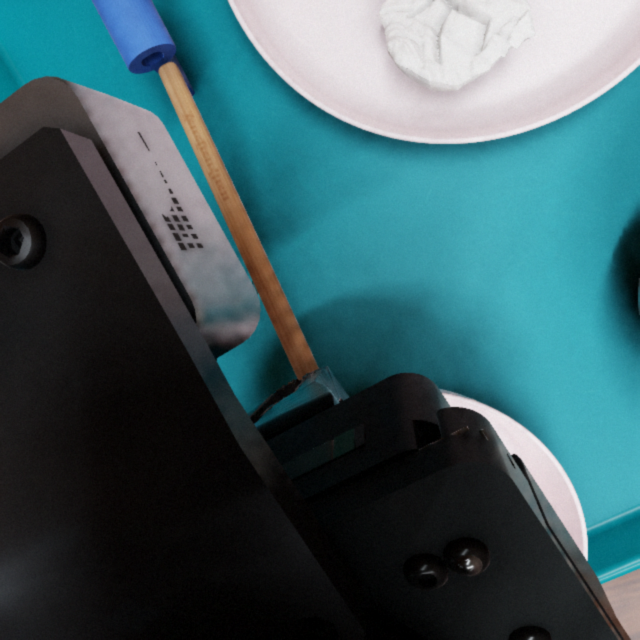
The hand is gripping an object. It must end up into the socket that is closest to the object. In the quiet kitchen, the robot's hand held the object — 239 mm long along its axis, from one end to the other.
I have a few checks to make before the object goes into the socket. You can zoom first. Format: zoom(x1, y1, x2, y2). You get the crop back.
zoom(130, 30, 230, 130)
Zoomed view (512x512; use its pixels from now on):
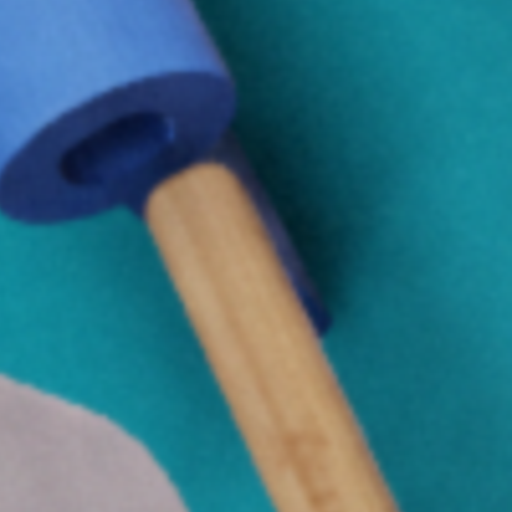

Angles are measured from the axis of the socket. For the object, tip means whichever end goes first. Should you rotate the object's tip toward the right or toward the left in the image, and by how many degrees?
Toward the left, 3°

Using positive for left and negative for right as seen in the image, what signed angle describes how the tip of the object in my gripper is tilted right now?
-3°

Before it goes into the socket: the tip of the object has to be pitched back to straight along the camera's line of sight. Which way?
Toward the lens

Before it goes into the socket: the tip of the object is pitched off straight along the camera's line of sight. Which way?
Away from the lens

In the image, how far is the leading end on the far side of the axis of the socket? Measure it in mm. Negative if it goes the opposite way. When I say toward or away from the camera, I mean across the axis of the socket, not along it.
4.0

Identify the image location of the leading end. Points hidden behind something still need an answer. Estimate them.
(192, 196)

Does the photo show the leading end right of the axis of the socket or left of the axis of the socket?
right

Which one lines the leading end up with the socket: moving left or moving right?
left

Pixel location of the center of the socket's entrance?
(116, 149)

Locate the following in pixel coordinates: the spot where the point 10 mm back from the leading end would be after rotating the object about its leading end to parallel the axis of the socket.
(263, 330)

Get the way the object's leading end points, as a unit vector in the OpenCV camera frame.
[-0.42, -0.88, 0.24]

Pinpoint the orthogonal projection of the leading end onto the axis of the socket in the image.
(141, 195)

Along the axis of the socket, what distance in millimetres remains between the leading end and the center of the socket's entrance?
3.4 mm

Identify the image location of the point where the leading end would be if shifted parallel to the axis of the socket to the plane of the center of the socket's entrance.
(168, 150)
